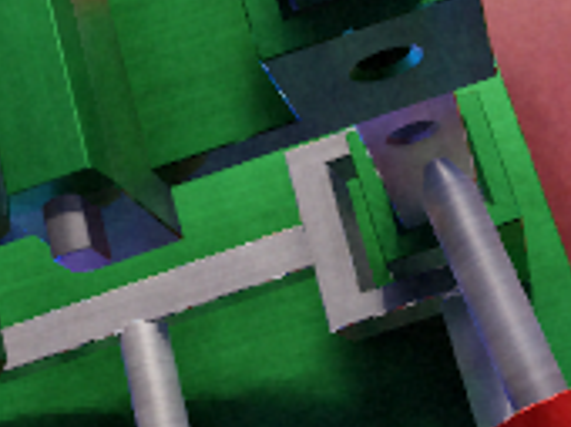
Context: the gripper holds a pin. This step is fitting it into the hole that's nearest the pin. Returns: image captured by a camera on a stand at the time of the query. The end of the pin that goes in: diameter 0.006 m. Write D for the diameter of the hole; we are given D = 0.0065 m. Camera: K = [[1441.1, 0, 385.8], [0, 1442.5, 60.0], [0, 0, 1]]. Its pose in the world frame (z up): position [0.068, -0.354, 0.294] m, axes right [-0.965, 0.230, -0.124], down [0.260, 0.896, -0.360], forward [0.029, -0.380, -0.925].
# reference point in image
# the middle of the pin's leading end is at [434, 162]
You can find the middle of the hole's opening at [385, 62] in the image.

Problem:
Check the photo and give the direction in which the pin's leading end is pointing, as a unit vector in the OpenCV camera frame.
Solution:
[-0.37, -0.83, 0.43]
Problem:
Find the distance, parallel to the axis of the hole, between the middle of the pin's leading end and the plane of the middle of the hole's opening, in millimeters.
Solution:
12.3 mm
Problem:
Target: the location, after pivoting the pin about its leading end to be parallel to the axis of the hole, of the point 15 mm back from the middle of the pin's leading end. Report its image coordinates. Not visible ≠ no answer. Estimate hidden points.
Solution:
[478, 292]
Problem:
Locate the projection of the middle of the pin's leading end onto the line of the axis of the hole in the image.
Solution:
[418, 163]
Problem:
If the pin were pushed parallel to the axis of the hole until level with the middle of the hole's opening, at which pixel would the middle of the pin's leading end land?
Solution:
[401, 61]
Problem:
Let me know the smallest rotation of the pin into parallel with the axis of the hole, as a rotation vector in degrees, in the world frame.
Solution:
[-4, 0, -5]
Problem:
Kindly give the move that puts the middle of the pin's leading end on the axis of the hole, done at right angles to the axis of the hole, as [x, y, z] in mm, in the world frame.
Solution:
[1.7, 0.1, 1.3]
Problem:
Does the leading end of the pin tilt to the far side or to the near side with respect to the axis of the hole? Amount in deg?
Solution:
4° to the far side
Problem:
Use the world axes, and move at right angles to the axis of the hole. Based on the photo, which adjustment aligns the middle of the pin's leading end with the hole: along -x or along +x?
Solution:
+x
